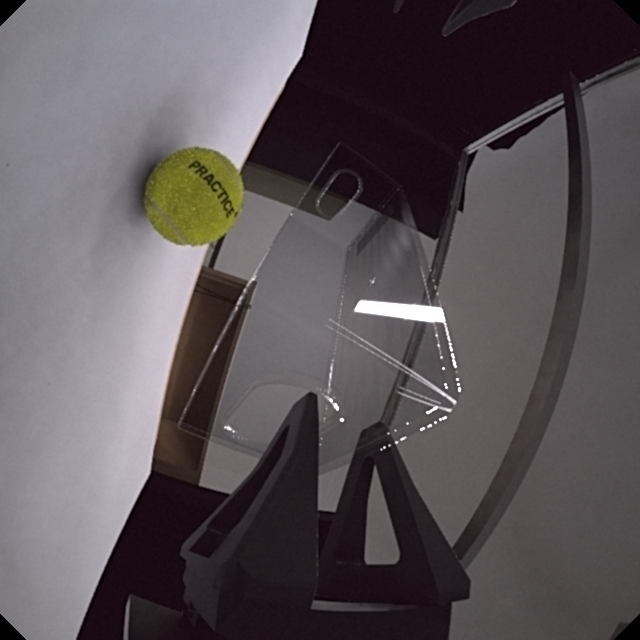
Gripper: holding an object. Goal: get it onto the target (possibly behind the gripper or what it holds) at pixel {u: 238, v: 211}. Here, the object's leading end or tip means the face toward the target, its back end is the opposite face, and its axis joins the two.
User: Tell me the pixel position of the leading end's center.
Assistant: [283, 226]

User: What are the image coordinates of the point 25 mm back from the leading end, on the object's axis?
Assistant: [315, 246]

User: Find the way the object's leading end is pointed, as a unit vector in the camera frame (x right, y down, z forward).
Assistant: [-0.84, -0.48, -0.26]

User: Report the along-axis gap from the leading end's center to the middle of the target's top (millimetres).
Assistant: 30.9 mm

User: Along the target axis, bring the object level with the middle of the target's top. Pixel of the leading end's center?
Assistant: [238, 211]

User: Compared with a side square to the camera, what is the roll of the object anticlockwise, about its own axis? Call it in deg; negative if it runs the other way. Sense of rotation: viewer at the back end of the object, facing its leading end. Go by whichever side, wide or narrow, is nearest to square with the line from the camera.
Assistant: 28

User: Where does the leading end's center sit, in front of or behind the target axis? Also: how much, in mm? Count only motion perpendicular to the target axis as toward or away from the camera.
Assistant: Can't tell exactly from this view: probably between 11.0 mm in front and 8.0 mm behind. A closer look or another angle would help.

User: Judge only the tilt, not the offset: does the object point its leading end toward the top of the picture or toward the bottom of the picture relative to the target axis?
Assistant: Up
